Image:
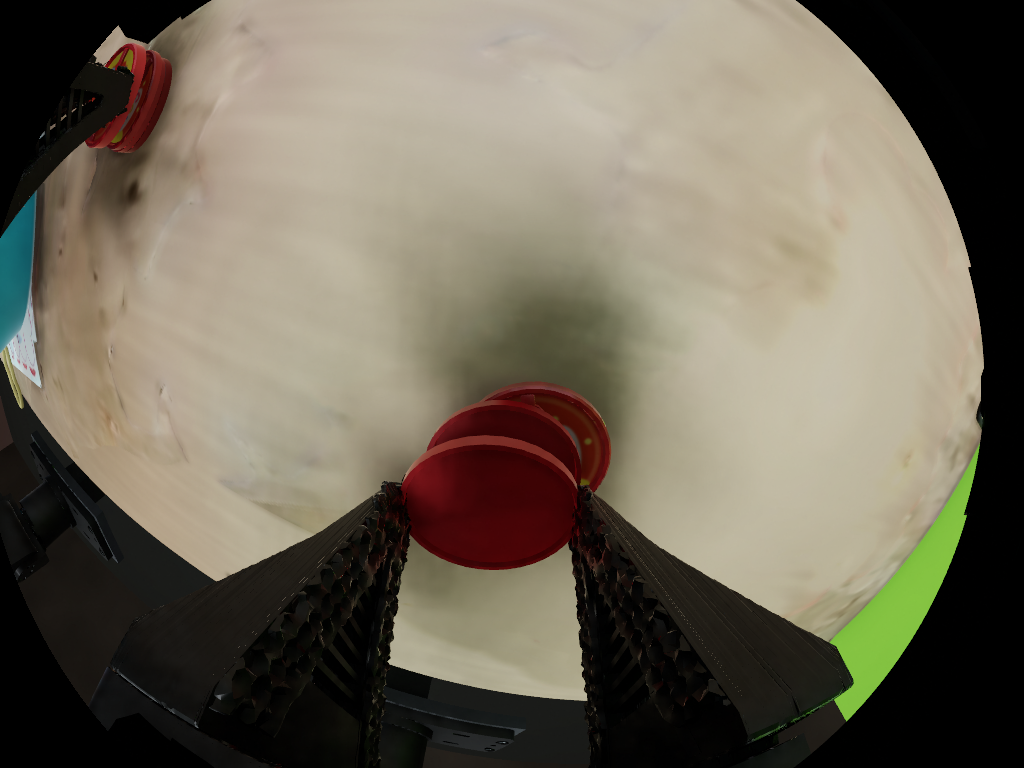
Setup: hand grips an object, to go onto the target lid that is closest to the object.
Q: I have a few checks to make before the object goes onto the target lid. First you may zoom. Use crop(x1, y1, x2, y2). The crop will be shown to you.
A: crop(340, 360, 620, 640)
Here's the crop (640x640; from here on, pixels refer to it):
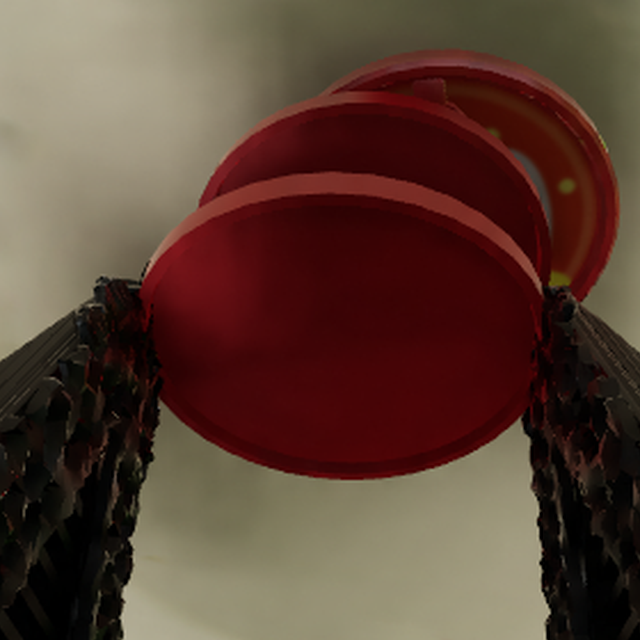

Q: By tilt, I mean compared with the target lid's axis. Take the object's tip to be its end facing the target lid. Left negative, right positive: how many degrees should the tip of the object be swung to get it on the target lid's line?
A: 4°

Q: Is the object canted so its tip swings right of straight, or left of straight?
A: Left

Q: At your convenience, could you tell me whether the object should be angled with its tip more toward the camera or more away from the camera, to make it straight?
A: Away

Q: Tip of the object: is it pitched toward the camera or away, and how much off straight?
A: Toward, 6°
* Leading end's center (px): [342, 336]
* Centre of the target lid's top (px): [369, 268]
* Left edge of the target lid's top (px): [191, 239]
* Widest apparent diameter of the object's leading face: 406 px
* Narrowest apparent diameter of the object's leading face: 285 px
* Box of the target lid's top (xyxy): [191, 103, 551, 399]
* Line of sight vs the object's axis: 46 deg
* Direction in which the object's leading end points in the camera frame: [-0.01, -0.45, 0.90]
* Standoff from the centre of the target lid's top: 15.3 mm
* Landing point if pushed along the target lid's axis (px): [353, 266]
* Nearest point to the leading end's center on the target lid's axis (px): [360, 339]
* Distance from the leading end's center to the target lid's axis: 2.2 mm
